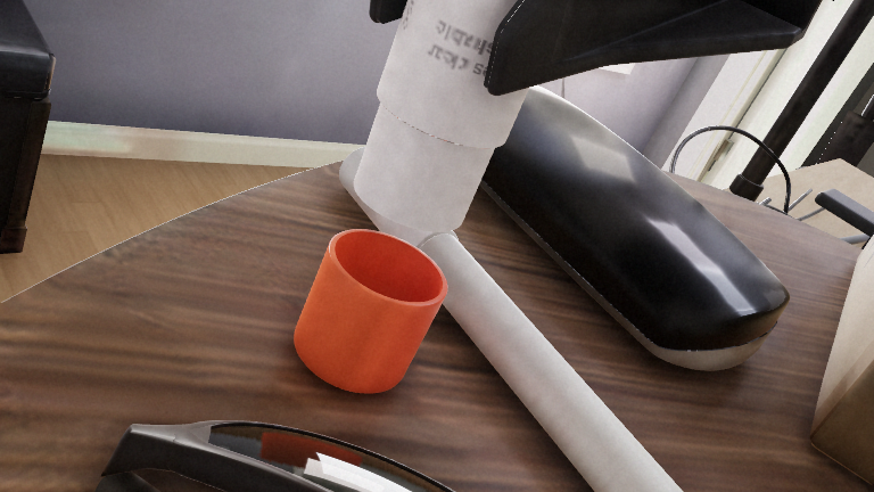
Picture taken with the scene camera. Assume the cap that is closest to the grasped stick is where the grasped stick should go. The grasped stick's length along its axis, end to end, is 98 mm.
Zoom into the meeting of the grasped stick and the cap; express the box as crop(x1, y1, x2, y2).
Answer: crop(190, 0, 670, 480)
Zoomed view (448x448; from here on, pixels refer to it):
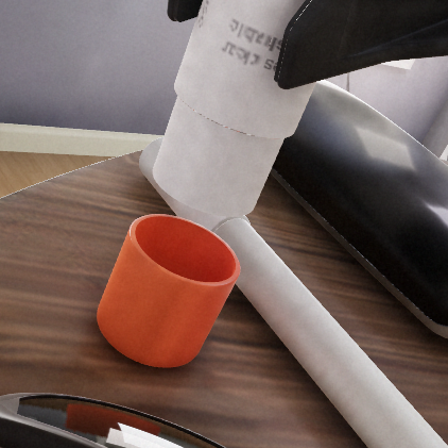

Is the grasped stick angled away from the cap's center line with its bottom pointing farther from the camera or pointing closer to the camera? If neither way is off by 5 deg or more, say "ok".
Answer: ok

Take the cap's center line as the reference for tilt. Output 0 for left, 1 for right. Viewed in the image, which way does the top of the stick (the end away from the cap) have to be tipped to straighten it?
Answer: 1

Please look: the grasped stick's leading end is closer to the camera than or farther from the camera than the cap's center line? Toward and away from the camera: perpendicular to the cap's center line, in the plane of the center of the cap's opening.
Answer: farther

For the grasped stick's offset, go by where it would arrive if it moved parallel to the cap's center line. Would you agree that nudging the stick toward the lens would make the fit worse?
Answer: No

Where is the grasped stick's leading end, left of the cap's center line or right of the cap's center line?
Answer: left

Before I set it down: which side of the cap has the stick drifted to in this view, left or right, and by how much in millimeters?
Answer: Left, 2 millimeters
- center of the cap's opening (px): (186, 247)
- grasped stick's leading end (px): (204, 186)
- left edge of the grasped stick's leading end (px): (154, 166)
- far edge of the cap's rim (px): (196, 225)
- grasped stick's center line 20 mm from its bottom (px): (236, 103)
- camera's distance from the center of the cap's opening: 16.6 cm
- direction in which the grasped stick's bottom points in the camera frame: [-0.34, 0.82, 0.46]
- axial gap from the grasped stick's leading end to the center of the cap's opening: 15 mm
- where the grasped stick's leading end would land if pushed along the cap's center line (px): (180, 240)
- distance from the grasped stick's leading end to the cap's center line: 3 mm
